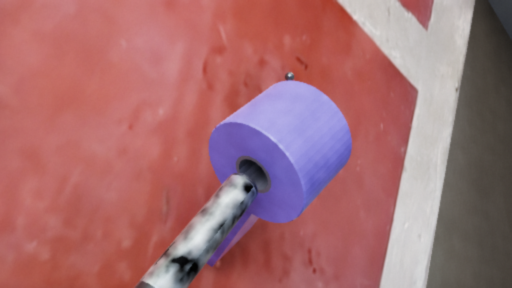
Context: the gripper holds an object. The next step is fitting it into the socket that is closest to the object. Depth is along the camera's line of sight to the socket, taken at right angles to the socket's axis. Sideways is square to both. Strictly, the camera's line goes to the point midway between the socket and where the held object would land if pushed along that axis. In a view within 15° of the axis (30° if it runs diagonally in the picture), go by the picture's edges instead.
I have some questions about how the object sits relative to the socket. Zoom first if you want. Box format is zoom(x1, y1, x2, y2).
zoom(150, 110, 320, 280)
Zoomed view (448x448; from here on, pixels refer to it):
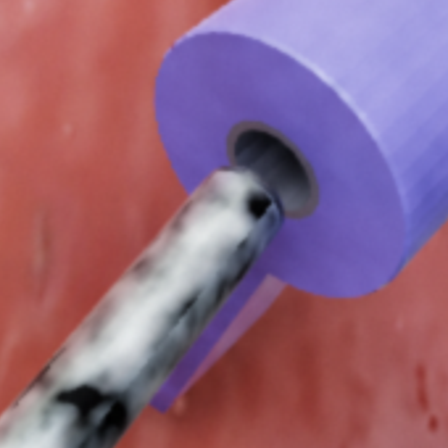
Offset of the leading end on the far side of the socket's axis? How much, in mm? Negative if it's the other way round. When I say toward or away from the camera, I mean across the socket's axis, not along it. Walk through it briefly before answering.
Leading end at [251, 194], socket at [271, 170]
Gap along the axis ≈ 5.0 mm
Pushed straight in, it lands at [280, 167]
Its miss has a component of 8.6 px to the near side
Scale that way ≈ 5.4 px/mm
Offset = 8.6 / 5.4 = 1.6 mm
Final answer: -1.6
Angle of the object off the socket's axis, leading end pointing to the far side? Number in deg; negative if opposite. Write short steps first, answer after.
If it were straight, the object would be seen about 57° from end-on
It's seen about 56° from end-on
Its tail end leans 57 - 56 = 1° to the near side, so its leading end points to the far side
Final answer: 1
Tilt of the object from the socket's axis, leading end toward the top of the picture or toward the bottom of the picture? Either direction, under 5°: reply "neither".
Up
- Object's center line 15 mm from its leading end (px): [168, 296]
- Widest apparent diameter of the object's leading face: 88 px
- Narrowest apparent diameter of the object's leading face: 49 px
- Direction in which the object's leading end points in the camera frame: [0.51, -0.59, 0.62]
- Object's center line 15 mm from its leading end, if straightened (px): [152, 282]
